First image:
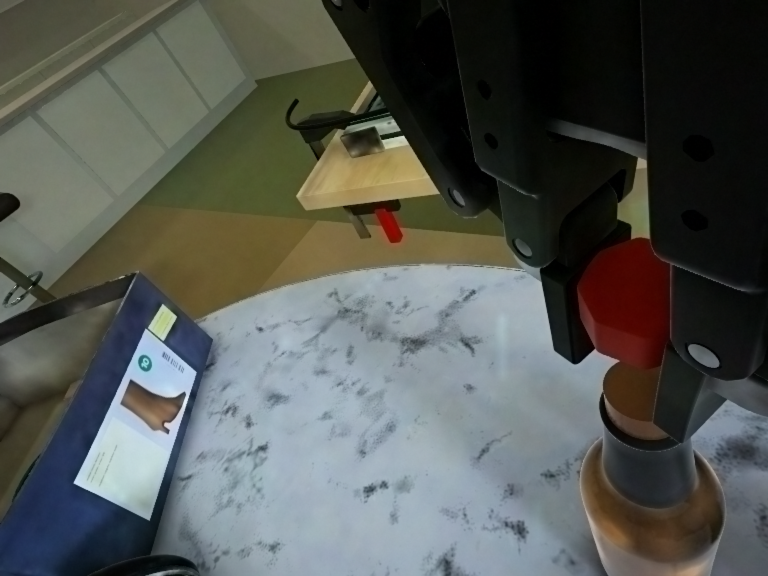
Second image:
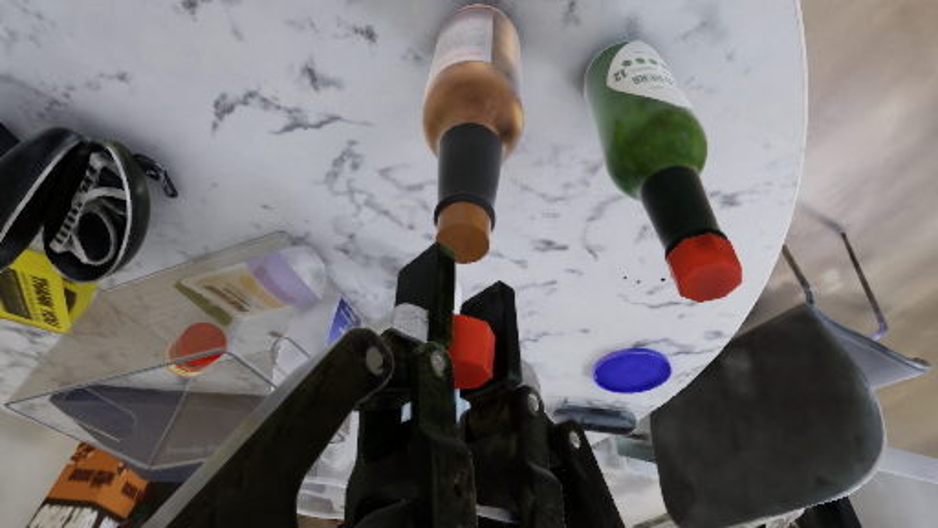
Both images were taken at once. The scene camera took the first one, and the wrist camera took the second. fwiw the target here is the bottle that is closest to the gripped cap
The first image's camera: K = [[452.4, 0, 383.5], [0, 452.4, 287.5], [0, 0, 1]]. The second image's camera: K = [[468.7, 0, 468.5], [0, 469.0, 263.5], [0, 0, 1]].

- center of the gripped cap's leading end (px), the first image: [642, 317]
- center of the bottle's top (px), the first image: [642, 387]
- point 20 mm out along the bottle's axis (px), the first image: [640, 345]
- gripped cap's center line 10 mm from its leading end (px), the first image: [642, 292]
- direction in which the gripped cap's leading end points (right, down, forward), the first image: [0.41, 0.55, 0.72]
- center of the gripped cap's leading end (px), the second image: [456, 333]
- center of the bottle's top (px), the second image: [462, 244]
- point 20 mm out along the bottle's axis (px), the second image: [459, 285]
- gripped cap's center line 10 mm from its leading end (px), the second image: [454, 362]
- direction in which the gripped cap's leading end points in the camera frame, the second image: [0.04, -0.80, 0.60]
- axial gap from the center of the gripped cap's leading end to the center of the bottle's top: 3.7 cm
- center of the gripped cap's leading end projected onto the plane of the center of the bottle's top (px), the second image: [462, 253]
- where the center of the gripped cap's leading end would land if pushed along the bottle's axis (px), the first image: [645, 401]
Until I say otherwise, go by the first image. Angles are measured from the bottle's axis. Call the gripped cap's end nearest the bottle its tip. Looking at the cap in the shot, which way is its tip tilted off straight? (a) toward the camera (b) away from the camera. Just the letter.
b
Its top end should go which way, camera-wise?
Away from the camera.
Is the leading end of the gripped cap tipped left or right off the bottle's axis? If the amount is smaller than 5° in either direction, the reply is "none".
none
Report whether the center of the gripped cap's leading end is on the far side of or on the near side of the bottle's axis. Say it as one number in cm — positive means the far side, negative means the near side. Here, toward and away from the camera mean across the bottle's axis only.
-0.4
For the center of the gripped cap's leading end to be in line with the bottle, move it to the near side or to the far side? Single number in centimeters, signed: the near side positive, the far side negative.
-0.4
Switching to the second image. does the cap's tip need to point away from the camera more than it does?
yes
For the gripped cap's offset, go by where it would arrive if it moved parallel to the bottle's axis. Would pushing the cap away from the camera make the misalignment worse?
Yes
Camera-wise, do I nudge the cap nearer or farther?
nearer
